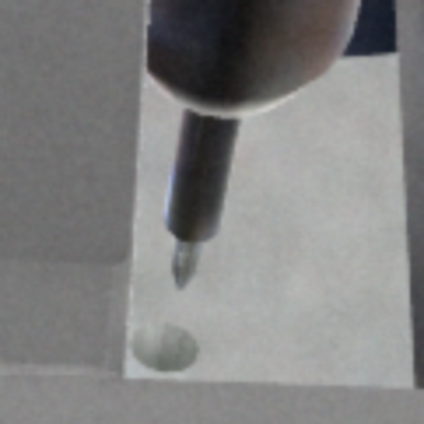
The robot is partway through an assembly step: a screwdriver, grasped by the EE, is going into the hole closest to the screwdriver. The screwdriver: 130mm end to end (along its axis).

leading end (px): (181, 286)
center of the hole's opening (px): (164, 347)
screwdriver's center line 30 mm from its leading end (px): (220, 67)
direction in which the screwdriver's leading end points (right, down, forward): [-0.13, 0.72, 0.68]
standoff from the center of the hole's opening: 5.3 mm
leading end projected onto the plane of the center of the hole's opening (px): (173, 332)

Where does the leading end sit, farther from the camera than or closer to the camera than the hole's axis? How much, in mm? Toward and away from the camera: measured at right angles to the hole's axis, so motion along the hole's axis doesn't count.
farther, 2.0 mm

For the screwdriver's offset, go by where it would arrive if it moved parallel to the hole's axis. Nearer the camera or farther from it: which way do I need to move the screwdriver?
Nearer the camera.

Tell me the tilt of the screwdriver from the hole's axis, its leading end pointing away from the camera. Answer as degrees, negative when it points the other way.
13.8

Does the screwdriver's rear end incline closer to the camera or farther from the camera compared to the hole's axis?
closer

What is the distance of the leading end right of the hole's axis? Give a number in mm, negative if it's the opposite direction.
0.5
